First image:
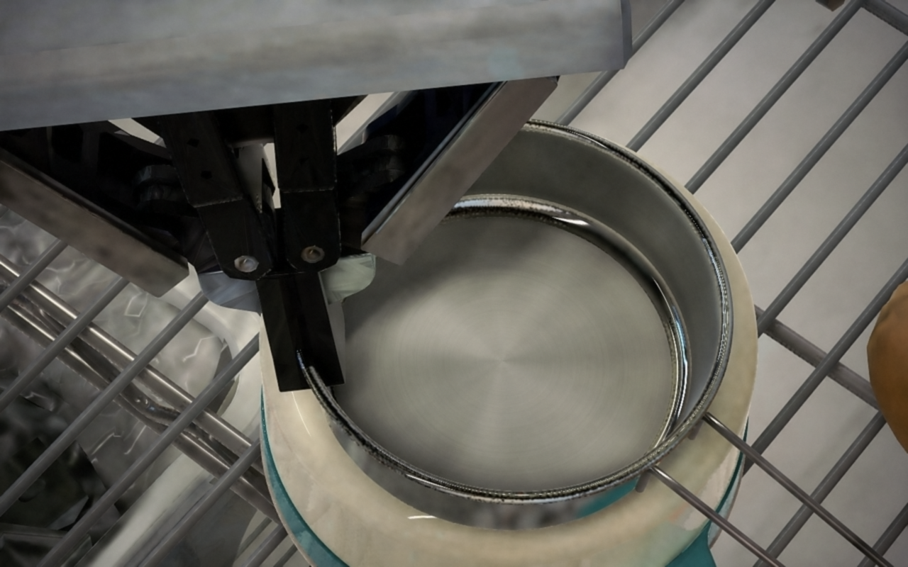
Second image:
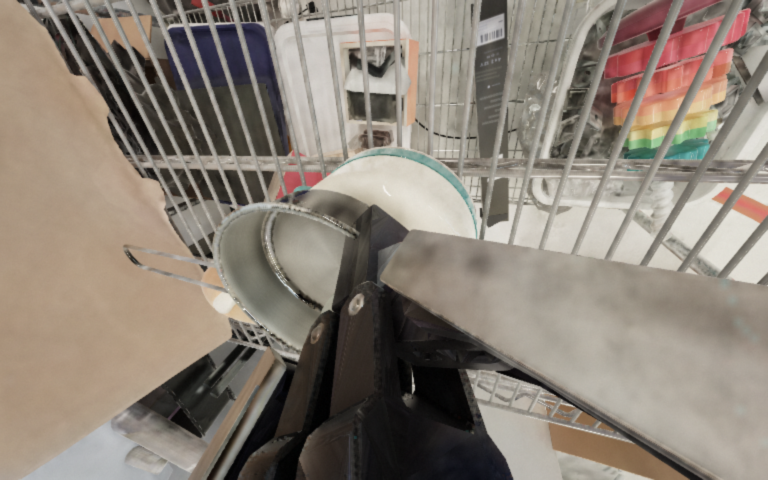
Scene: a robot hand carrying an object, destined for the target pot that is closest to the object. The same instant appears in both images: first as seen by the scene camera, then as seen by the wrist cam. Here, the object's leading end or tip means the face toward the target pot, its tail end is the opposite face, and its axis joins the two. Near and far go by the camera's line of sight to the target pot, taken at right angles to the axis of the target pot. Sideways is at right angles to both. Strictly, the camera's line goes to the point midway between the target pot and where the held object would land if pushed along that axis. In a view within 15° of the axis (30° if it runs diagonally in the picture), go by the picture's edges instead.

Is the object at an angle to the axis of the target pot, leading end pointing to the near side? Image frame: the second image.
Yes

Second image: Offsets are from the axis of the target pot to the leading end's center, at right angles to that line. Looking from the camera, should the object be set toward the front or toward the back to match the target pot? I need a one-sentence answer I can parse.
It should be set toward the back.

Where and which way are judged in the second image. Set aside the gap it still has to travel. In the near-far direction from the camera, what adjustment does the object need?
Move it farther from the camera.

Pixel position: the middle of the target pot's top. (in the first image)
[510, 314]

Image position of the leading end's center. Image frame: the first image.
[501, 363]

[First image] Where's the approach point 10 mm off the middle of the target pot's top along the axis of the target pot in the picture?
[511, 294]

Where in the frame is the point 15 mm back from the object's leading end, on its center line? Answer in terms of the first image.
[506, 331]

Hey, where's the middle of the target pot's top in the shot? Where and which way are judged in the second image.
[370, 276]

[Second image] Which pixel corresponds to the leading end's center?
[340, 264]

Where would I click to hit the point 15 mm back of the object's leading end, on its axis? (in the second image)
[326, 284]

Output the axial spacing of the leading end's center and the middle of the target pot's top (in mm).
14.0

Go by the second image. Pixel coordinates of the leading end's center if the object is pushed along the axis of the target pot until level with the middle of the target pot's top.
[350, 250]

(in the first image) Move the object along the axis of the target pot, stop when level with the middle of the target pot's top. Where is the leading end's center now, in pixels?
[499, 391]

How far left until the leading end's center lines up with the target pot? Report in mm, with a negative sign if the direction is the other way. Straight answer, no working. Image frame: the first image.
-1.3
